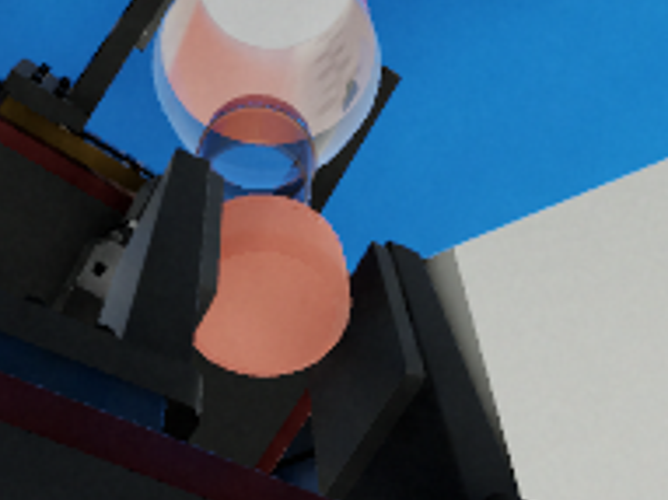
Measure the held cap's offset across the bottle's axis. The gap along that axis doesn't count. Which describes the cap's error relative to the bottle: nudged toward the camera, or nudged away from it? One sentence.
It's nudged toward the camera.

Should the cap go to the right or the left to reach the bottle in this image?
The left
